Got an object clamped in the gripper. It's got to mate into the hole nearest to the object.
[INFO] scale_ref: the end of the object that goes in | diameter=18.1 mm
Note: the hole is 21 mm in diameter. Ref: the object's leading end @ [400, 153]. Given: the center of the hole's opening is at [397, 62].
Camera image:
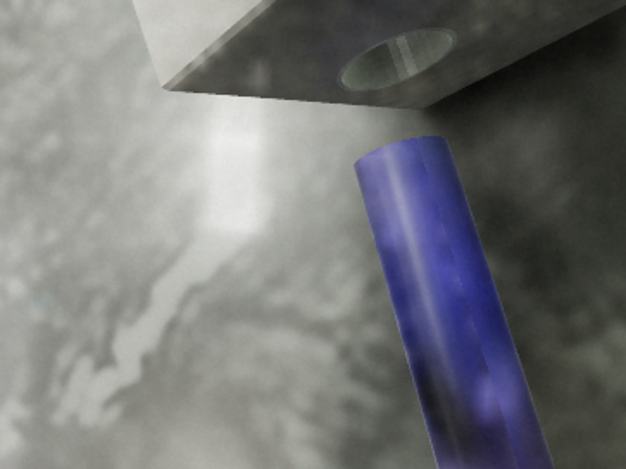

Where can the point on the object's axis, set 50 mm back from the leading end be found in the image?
[494, 444]
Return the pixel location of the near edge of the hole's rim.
[391, 40]
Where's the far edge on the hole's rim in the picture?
[401, 80]
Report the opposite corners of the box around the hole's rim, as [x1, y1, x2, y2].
[341, 31, 452, 88]
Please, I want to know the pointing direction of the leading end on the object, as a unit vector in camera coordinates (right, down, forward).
[-0.30, -0.93, 0.21]
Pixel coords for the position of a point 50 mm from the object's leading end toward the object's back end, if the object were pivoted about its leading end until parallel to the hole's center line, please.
[497, 422]
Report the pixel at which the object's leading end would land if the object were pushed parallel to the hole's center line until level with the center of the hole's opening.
[371, 74]
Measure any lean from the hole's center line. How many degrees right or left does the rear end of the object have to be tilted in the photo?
2° right.
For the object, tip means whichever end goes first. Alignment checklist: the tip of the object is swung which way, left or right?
right
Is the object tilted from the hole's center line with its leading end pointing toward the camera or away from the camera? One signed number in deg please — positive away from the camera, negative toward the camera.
9
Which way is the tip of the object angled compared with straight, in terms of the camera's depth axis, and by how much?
Away from the camera, 9°
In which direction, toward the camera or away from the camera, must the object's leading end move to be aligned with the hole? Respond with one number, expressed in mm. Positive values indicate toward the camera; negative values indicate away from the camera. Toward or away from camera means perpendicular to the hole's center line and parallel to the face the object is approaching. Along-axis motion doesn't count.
0.9
